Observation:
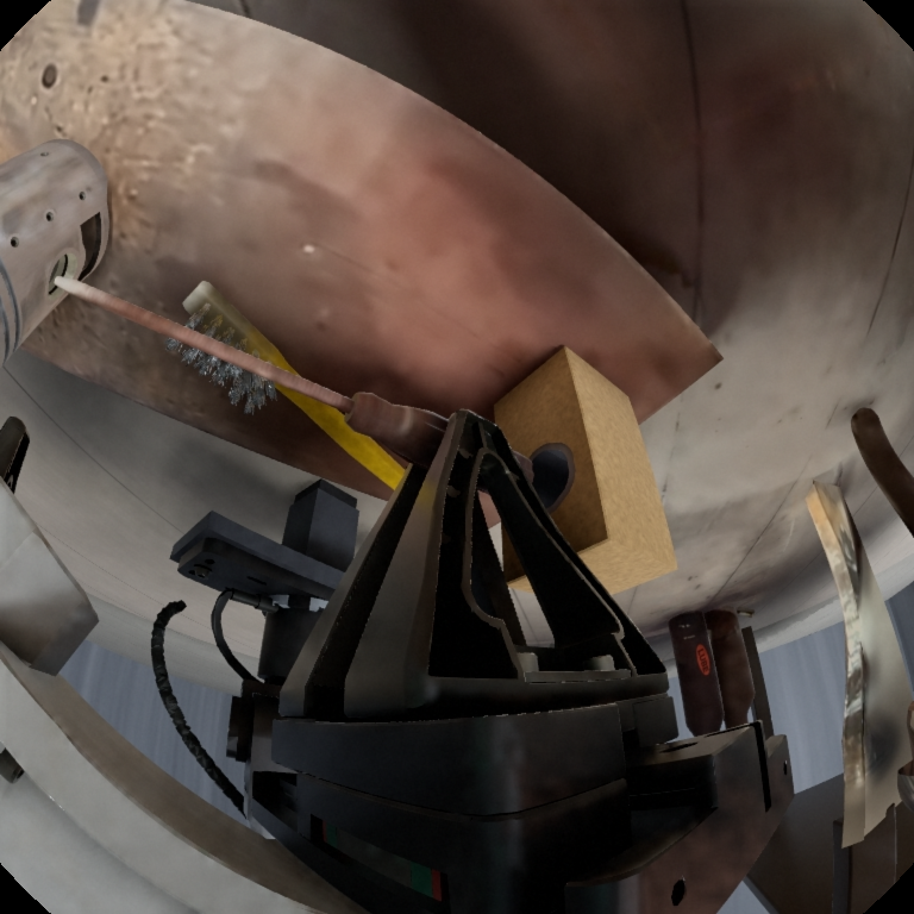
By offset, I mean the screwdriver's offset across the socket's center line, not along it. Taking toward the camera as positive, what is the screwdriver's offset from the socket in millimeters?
-3.4 mm
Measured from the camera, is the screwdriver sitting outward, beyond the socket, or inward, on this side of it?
Outward
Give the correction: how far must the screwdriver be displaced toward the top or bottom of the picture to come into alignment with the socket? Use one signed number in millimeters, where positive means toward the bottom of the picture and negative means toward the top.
-3.3 mm
